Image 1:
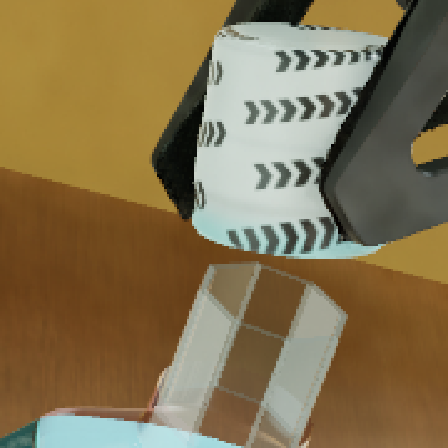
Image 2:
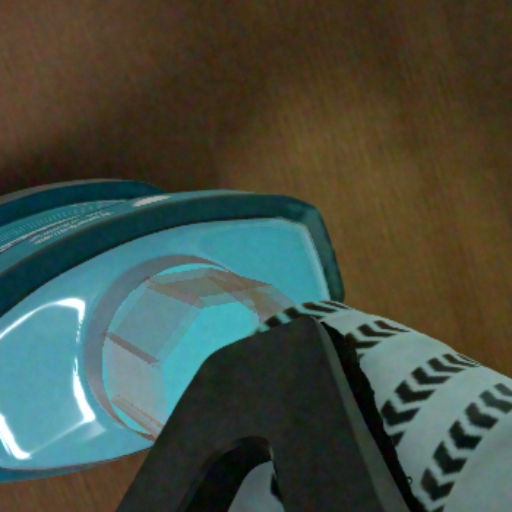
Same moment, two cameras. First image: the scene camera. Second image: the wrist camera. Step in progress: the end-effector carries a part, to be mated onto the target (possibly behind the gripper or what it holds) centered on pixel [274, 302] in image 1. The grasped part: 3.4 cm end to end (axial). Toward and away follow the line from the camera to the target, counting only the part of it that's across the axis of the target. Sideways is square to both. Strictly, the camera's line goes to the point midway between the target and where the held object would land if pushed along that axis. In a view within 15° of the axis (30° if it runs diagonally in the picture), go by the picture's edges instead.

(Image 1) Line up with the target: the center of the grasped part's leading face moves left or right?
Right
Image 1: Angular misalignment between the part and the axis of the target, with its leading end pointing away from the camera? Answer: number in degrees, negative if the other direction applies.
-12
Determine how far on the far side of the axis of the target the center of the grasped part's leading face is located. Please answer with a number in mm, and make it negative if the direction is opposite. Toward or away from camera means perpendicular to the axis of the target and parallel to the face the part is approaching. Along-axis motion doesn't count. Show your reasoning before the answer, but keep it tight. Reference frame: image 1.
Image 1: leading end at (287, 237), target at (274, 302)
Image 2: leading end at (292, 423), target at (246, 383)
Let g be the gap along the axis, d the offset away from image 1's camera, and s the offset to the right in image 1
s ≈ -1.7 mm
In image 1 it looks 11.0 mm out along the axis: 0.9 g + 0.44 d = 11.0
In image 2 it looks 1.7 mm across the axis (down is positive): 0.79 d + 0.62 s = 1.7
Solving: g = 10.5 mm, d = 3.5 mm
Answer: 3.5
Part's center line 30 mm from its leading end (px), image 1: (307, 59)
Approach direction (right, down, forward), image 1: [-0.23, 0.83, 0.51]
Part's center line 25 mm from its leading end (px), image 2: (437, 505)
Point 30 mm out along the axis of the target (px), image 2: (349, 436)
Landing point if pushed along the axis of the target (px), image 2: (260, 405)
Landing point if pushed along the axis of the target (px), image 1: (267, 290)
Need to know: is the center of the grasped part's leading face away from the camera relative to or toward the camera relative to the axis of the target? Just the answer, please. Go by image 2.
Away
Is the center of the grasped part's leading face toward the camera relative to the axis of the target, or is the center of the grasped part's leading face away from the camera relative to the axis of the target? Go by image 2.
Away
